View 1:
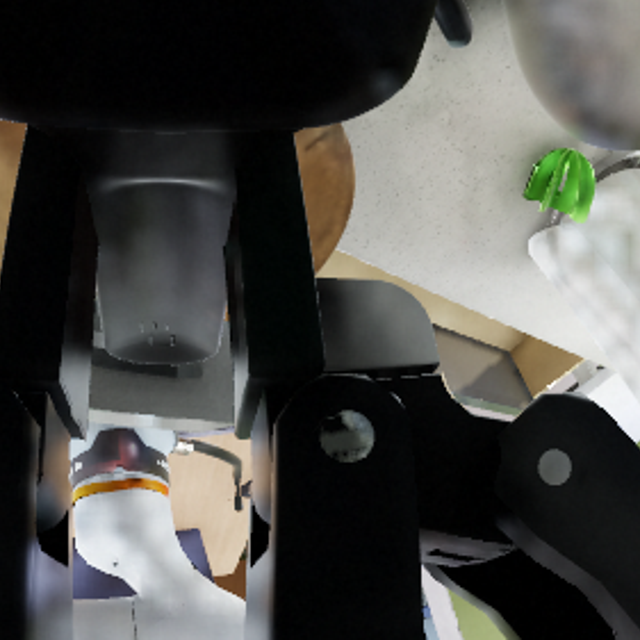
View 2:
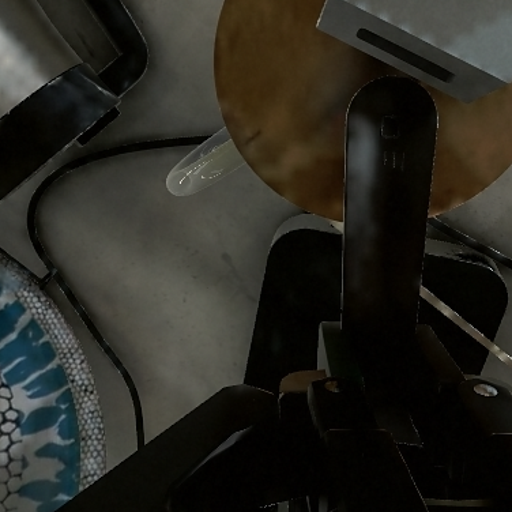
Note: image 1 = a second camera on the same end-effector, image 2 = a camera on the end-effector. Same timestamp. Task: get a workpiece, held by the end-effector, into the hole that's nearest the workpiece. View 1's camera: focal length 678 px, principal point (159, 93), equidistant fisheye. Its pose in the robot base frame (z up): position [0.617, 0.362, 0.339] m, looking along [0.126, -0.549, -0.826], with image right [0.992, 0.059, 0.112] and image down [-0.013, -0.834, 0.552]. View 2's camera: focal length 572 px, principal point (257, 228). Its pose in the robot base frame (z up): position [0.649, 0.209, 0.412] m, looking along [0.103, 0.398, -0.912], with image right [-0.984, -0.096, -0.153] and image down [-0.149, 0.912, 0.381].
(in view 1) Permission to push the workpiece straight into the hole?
Not yet. Swing the workpiece's tail end 13° down in the image and 19° away from the camera, pivoting on its leading end. Then slide it straight in.
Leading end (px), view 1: (161, 358)
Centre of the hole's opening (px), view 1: (147, 357)
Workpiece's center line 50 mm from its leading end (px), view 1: (164, 286)
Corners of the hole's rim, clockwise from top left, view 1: (90, 330), (203, 347), (202, 381), (87, 366)
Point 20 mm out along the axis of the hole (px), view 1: (183, 340)
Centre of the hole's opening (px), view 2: (406, 56)
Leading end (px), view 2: (394, 76)
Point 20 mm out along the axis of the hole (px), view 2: (373, 122)
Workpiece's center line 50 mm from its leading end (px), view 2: (382, 260)
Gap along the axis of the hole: 7 mm
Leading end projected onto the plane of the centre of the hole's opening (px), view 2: (406, 53)
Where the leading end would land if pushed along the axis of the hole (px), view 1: (149, 363)
